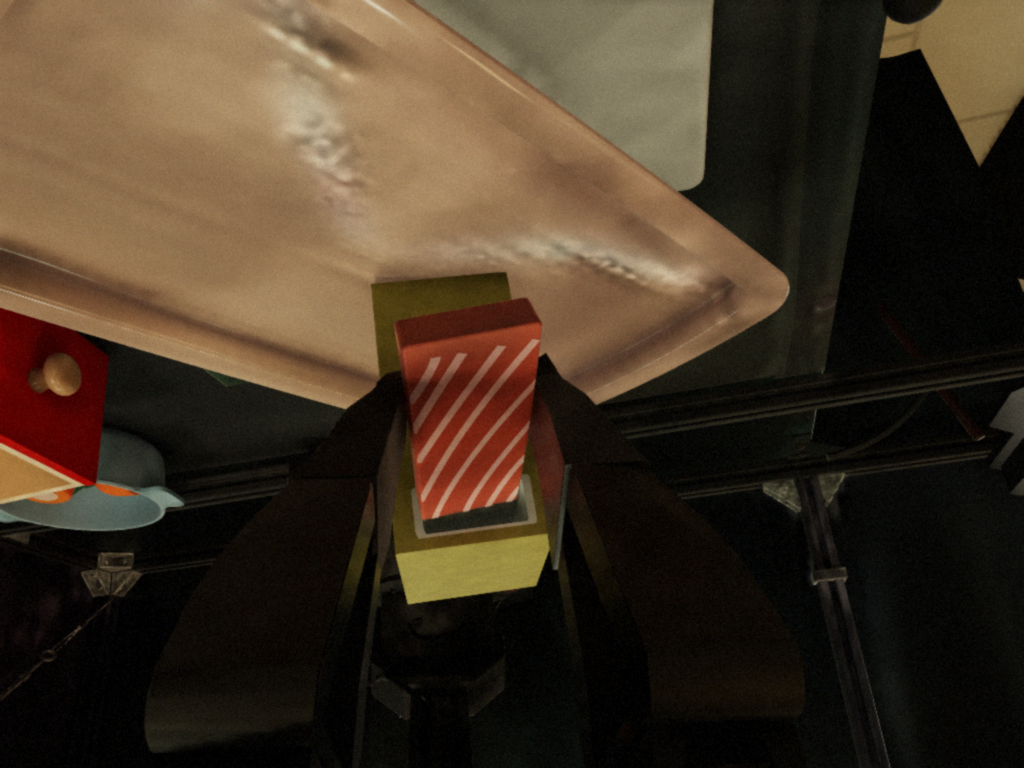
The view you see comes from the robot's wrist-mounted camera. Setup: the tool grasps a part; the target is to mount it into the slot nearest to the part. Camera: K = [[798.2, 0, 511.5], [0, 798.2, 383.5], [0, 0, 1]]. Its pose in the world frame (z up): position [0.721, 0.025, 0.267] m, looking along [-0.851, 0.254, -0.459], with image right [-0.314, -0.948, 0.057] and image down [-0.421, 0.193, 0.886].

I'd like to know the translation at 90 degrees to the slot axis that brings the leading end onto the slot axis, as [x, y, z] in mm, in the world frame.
[-0.7, -1.8, 1.7]
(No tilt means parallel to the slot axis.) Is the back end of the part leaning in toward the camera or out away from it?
away
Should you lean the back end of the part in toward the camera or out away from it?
toward
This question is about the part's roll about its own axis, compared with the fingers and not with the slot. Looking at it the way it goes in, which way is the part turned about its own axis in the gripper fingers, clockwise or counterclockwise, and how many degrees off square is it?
12° counterclockwise
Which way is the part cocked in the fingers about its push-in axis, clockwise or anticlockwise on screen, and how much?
anticlockwise, 12°
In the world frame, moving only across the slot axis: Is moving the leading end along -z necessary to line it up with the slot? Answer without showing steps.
no
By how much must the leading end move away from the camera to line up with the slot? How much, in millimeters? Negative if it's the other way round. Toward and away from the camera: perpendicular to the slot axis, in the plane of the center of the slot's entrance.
-2
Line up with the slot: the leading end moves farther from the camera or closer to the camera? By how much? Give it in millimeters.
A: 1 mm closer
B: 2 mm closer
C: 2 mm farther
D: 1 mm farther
B
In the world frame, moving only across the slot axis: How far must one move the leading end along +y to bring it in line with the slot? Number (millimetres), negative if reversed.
-2
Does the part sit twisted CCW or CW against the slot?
It sits twisted 6° CCW.
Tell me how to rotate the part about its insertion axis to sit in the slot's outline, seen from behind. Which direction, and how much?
Clockwise, 6 degrees
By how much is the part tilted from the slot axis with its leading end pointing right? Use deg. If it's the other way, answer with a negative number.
0
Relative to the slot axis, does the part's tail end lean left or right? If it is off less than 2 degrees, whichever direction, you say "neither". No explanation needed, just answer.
neither
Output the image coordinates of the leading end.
[466, 495]
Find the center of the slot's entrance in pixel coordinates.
[473, 505]
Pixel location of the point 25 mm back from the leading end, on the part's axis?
[466, 453]
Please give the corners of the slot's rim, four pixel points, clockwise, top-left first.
[419, 490], [521, 477], [529, 520], [424, 534]
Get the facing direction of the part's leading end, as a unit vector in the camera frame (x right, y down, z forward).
[-0.05, 0.50, 0.87]
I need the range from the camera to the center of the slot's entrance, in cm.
20.6 cm
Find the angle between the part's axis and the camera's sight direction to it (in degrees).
22
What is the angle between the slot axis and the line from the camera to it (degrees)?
19
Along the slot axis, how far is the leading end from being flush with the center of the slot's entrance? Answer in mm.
3 mm
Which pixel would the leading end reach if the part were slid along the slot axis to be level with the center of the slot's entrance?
[466, 499]
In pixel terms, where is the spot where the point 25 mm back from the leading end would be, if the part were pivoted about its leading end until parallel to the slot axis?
[467, 457]
